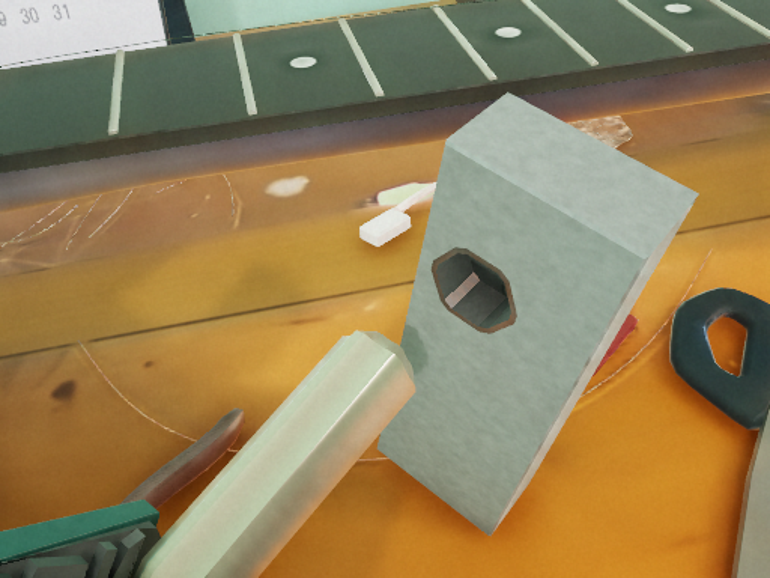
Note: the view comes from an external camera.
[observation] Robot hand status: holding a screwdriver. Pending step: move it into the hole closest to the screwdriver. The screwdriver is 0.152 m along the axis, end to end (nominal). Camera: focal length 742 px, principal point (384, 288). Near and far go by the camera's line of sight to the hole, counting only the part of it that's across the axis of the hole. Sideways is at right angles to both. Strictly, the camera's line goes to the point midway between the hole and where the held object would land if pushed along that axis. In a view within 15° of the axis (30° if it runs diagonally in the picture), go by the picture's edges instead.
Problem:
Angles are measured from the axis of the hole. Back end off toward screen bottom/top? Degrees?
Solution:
Toward screen bottom, 5°
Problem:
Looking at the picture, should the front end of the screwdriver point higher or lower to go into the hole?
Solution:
lower
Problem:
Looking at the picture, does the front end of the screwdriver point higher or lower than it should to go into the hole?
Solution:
higher
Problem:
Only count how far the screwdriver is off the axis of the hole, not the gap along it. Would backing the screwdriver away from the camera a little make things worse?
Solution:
No
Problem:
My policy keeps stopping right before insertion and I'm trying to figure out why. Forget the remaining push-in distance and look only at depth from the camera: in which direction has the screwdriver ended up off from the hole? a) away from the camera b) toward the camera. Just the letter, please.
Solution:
b
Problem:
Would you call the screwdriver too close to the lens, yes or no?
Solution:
Yes
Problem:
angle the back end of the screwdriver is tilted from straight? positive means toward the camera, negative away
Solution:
-9°
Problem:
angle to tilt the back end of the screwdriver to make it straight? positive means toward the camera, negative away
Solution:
+9°
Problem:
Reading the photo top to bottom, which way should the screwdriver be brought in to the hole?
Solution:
Toward the bottom
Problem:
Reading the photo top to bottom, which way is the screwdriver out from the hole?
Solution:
Toward the top
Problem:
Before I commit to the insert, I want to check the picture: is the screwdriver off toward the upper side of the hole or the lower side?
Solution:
It's off toward the upper side in the picture.
